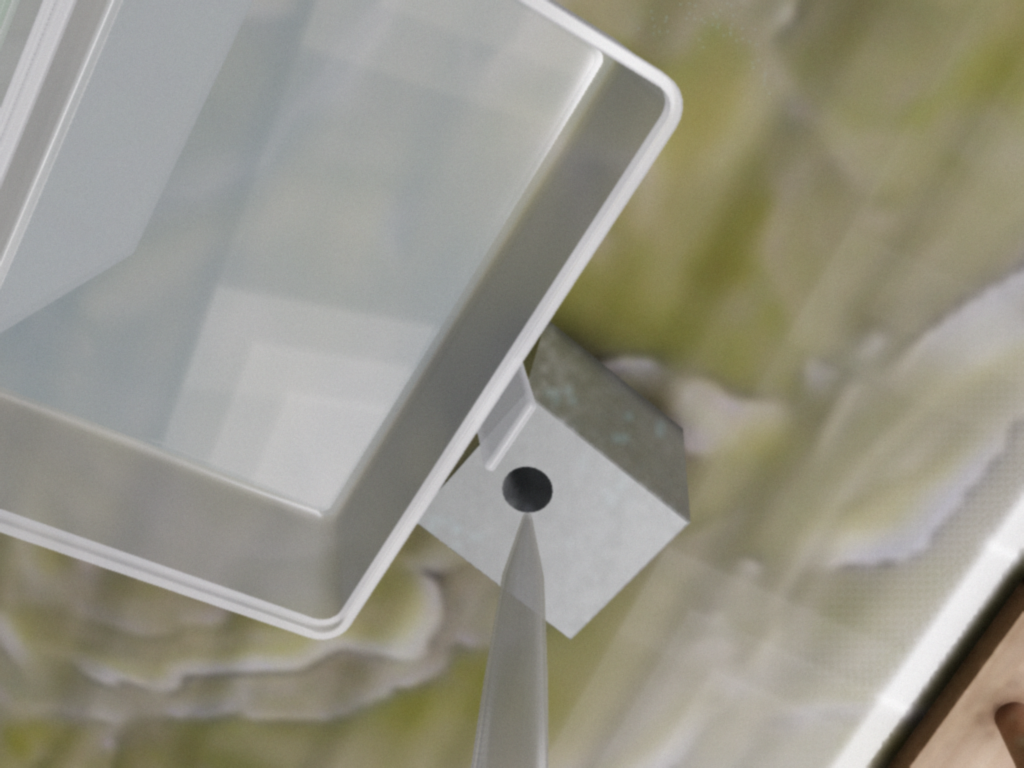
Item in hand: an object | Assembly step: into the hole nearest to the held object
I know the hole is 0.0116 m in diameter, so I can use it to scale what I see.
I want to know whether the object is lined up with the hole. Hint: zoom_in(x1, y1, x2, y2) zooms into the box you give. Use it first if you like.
zoom_in(440, 440, 630, 630)
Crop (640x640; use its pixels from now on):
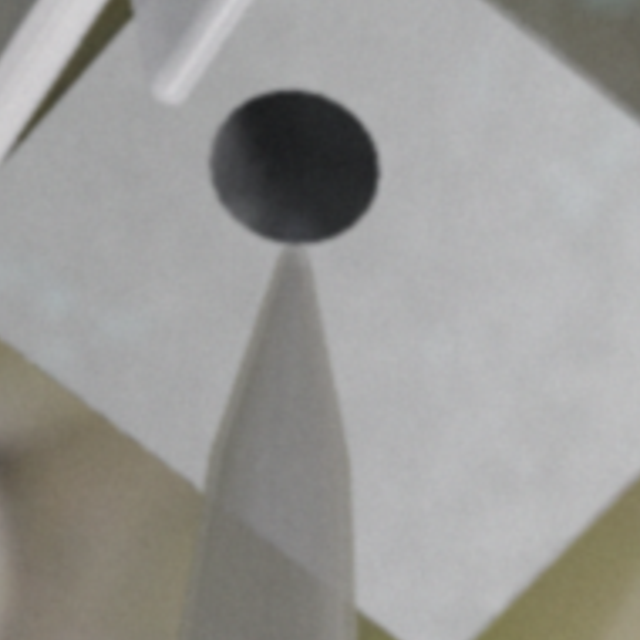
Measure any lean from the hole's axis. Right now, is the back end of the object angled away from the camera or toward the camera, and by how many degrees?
Toward the camera, 8 degrees
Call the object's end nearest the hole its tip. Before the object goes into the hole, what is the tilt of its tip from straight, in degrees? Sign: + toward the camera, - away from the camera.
-8°
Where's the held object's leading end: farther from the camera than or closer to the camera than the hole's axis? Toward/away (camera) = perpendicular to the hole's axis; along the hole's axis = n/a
Farther
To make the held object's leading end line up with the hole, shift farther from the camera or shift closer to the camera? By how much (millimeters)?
Closer, 6 mm
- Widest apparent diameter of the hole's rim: 172 px
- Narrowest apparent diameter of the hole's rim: 153 px
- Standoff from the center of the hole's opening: 1 mm
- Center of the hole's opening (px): (294, 167)
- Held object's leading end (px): (294, 257)
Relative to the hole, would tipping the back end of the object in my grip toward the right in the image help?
No
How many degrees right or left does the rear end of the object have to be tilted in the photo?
3° left.
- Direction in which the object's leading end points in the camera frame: [0.04, -0.23, 0.97]
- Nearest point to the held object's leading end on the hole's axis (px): (292, 176)
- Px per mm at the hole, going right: 14.7
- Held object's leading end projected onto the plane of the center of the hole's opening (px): (296, 248)
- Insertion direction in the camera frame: [0.11, -0.35, 0.93]
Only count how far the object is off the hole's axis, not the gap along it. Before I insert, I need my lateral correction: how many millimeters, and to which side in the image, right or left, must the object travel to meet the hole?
1 mm, left
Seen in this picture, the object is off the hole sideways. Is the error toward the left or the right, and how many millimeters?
Toward the right, 1 mm
